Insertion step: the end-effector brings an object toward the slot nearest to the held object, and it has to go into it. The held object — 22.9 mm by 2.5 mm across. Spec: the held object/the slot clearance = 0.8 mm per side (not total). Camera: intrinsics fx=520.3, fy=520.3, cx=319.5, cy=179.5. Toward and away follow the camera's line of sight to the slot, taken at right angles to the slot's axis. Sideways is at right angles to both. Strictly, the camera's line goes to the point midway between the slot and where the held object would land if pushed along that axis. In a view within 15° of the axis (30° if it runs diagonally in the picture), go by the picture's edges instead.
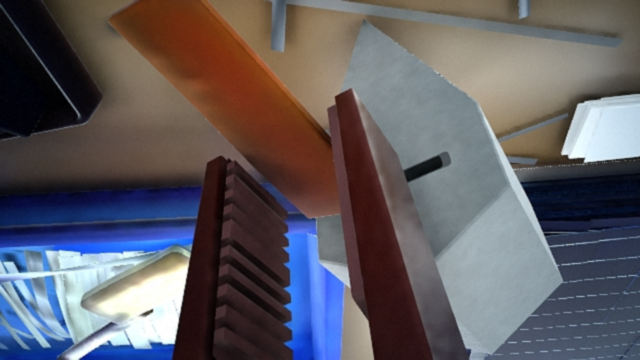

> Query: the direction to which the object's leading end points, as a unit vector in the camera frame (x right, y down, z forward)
[0.54, 0.55, 0.64]

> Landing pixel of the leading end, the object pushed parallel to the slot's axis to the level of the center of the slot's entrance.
[366, 228]

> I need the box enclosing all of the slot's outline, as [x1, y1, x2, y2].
[354, 154, 443, 204]

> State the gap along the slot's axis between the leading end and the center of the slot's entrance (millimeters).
8.8

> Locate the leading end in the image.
[348, 210]

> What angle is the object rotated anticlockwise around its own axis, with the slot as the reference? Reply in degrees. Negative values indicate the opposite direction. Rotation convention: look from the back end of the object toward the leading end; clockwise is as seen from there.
-17

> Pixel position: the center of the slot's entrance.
[397, 180]

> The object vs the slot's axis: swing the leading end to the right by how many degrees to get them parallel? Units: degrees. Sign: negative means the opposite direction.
0

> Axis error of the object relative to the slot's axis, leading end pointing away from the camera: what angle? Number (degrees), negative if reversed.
-1

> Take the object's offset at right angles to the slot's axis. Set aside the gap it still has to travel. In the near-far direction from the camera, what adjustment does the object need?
Move it farther from the camera.

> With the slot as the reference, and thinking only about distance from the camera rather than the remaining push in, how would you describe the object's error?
Closer to the camera than the target

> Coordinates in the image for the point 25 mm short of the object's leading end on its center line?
[287, 147]

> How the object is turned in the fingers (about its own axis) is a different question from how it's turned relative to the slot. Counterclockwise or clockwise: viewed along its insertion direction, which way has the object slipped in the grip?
It has slipped clockwise in the grip.

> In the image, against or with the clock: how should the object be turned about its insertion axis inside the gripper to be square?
against the clock
